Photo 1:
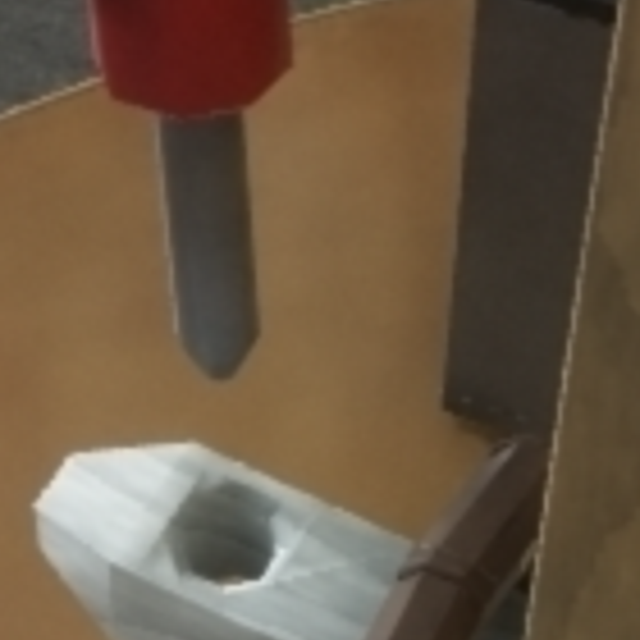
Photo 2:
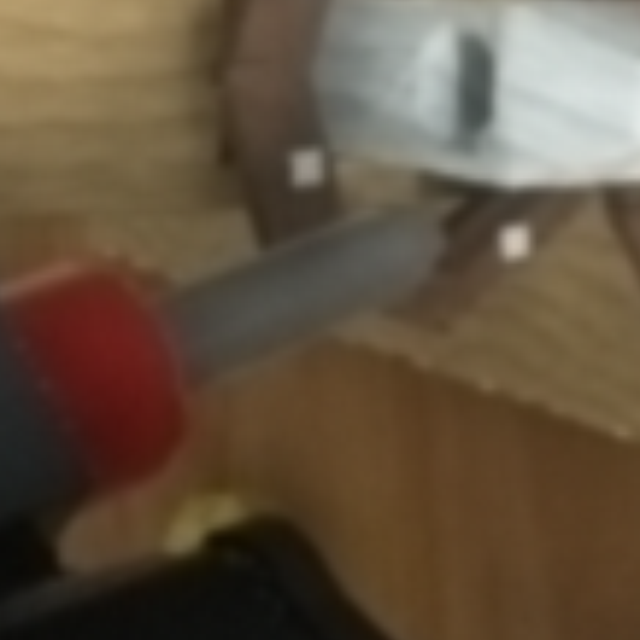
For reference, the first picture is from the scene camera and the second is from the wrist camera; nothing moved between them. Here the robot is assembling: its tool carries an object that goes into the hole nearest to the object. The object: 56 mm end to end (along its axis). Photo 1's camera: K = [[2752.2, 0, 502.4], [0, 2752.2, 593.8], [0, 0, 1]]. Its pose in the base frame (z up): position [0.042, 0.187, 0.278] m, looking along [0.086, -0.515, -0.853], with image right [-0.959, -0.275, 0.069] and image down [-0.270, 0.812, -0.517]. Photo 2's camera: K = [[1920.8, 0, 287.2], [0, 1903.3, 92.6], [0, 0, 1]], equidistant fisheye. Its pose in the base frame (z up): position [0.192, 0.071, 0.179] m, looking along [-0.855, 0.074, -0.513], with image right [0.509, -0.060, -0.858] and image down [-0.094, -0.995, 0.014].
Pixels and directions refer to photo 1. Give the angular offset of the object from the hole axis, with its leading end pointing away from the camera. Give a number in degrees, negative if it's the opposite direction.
-16

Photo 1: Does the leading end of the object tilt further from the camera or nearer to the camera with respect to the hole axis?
Nearer

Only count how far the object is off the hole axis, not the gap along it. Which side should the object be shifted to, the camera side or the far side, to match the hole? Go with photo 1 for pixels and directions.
The camera side, 11.4 mm.

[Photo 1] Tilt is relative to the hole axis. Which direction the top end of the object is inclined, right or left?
It is inclined to the left.

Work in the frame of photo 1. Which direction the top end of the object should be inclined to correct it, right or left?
It should be inclined to the right.

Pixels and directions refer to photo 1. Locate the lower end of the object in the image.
[221, 373]

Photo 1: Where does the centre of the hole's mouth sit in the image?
[230, 538]

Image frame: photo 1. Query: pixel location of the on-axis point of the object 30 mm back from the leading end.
[191, 32]

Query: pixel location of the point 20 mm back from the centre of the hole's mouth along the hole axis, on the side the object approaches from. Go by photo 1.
[225, 386]

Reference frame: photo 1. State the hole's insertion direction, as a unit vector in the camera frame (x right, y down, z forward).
[-0.07, 0.52, 0.85]

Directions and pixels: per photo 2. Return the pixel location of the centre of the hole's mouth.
[455, 85]

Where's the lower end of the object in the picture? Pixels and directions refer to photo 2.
[433, 235]

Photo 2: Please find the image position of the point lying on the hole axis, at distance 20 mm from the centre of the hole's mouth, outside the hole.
[208, 89]

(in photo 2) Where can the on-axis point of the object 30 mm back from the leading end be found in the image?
[77, 385]

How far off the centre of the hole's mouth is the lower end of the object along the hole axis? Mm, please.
5.7 mm

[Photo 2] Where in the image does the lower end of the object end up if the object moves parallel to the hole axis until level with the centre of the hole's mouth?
[500, 230]

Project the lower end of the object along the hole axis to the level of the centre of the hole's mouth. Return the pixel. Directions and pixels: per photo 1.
[222, 415]

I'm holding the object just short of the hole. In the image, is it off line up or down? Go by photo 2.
down

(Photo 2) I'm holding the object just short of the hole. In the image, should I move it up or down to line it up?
up
